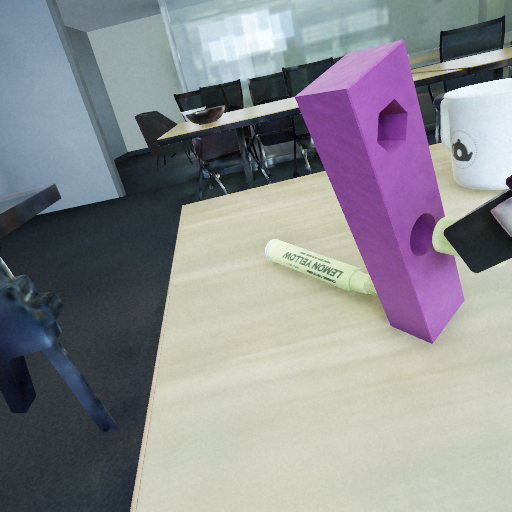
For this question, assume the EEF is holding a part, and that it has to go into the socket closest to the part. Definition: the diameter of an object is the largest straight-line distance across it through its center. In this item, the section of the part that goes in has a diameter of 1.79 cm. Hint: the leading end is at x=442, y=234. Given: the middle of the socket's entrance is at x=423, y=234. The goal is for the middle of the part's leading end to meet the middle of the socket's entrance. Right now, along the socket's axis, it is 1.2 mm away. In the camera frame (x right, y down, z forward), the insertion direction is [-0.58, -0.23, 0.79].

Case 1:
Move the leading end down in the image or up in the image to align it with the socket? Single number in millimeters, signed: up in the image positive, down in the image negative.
-1.6
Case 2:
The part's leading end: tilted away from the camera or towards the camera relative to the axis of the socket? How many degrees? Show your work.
Leading end at x=442, y=234
10 mm back along its center line: x=464, y=238
If it were straight, that would be at x=464, y=239
The difference has a component of 0.4 px towards the camera
At about 1.09 px/mm, that's 0.4 / 1.09 = 0.4 mm
Its back end leans asin(0.4 / 10) = 2° that way, so its leading end points away from the camera
=> 2° away
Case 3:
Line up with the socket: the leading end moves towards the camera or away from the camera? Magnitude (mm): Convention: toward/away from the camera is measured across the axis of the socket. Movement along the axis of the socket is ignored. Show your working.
Leading end at x=442, y=234, socket at x=423, y=234
Gap along the axis ≈ 1.2 mm
Pushed straight in, it lands at x=439, y=234
Its miss has a component of 15.9 px away from the camera
Scale that way ≈ 1.18 px/mm
Offset = 15.9 / 1.18 = 13.5 mm
=> 13.5 mm towards
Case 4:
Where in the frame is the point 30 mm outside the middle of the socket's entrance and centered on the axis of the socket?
x=497, y=249
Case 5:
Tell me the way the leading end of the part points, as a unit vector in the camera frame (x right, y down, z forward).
[-0.55, -0.19, 0.81]
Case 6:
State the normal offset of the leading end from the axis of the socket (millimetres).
13.6
